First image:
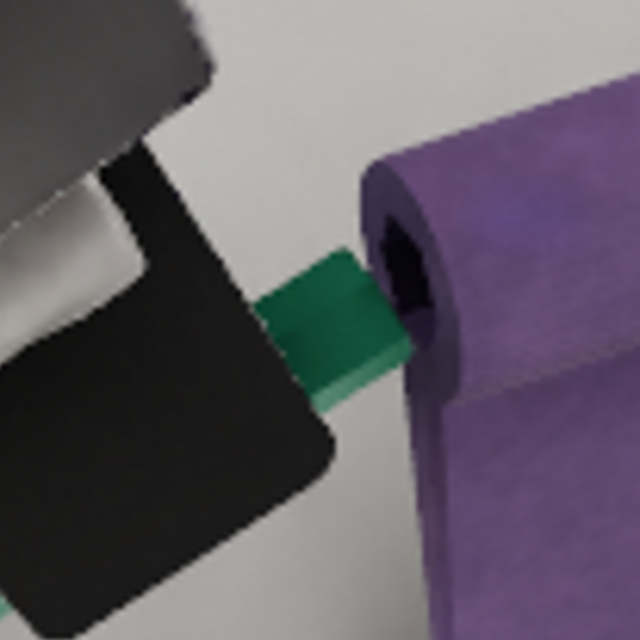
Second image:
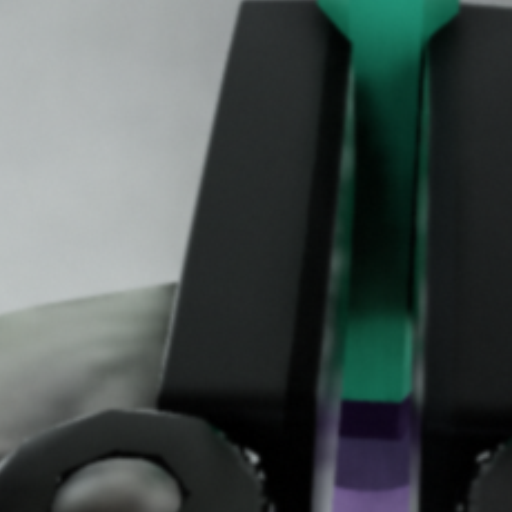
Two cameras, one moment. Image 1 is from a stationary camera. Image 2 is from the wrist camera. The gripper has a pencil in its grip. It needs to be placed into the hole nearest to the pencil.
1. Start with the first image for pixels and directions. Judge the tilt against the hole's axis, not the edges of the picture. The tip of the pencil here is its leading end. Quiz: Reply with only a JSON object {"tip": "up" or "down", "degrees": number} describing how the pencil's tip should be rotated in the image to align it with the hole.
{"tip": "down", "degrees": 15}
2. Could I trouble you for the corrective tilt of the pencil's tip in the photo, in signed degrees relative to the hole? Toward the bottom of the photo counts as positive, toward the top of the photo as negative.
+15°
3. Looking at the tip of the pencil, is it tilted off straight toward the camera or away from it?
Toward
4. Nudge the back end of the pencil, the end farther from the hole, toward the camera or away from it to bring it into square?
Toward the camera
